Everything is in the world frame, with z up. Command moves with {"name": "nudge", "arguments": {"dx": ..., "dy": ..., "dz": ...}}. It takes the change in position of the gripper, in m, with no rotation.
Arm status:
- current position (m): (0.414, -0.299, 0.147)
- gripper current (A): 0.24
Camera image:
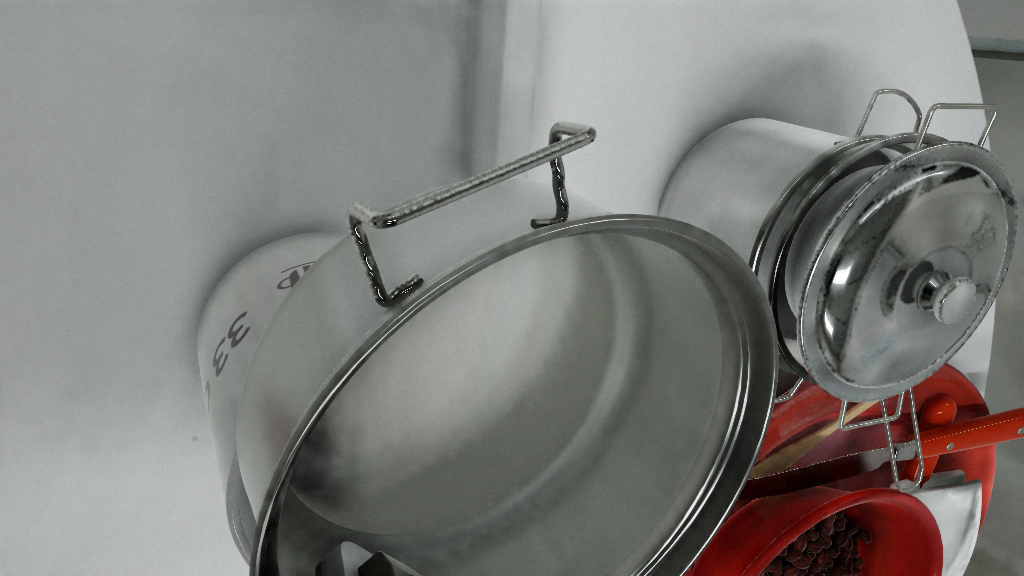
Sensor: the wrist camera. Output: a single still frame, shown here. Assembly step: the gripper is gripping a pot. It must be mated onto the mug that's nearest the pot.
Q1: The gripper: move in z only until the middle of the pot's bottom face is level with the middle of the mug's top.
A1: {"name": "nudge", "arguments": {"dx": 0.000, "dy": 0.000, "dz": -0.037}}

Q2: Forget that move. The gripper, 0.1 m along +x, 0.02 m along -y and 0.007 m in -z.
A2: {"name": "nudge", "arguments": {"dx": 0.100, "dy": -0.020, "dz": -0.007}}

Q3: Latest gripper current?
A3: 0.24 A
